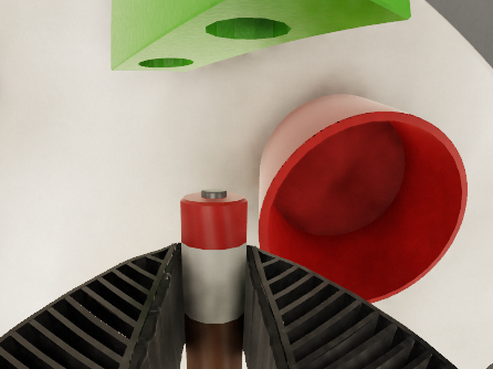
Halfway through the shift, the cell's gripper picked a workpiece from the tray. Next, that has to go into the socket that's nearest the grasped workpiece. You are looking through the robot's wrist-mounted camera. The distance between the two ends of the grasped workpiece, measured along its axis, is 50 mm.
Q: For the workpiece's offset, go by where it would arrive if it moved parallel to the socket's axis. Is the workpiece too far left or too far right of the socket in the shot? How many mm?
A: Left, 7.3 mm

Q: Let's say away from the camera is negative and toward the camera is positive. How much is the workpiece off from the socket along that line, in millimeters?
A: -3.4 mm
